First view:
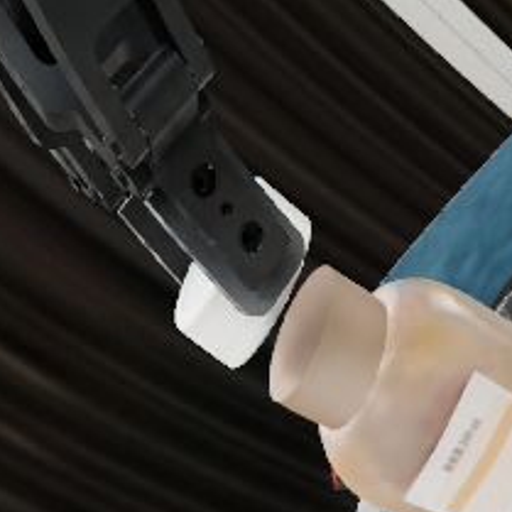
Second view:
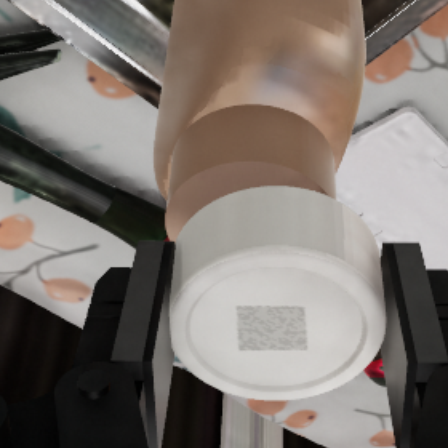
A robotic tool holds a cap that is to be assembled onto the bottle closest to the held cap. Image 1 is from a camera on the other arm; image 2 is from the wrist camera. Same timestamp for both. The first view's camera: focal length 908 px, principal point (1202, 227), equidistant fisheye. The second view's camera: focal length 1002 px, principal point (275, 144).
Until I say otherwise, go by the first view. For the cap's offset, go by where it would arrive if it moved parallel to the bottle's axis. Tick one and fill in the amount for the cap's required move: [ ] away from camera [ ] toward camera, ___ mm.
Away from camera, 4.7 mm

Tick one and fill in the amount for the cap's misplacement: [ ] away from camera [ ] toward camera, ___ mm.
Toward camera, 4.7 mm

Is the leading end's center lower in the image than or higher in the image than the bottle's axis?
Higher

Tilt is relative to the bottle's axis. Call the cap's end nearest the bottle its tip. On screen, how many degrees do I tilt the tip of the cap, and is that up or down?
5°, up

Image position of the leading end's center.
(266, 291)

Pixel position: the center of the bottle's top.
(299, 332)

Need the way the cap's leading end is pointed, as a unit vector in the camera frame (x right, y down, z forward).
[0.21, 0.56, 0.80]

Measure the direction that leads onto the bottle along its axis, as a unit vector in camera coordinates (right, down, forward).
[0.23, 0.49, 0.84]

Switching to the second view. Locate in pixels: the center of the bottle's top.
(251, 225)

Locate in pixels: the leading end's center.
(275, 265)

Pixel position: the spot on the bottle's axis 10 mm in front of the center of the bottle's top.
(250, 261)

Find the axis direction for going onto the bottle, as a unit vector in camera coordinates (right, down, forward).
[0.01, -0.66, 0.75]

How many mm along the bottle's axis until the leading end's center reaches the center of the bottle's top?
14.4 mm

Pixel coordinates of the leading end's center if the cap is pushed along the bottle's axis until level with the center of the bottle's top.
(276, 213)

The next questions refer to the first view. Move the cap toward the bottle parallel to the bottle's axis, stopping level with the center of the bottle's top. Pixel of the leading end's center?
(310, 318)

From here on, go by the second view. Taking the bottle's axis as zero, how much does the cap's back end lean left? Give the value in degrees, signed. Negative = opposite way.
0

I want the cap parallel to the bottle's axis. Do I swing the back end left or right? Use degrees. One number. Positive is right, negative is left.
0

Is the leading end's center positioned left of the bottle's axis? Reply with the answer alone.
No

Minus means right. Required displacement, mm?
5.1 mm
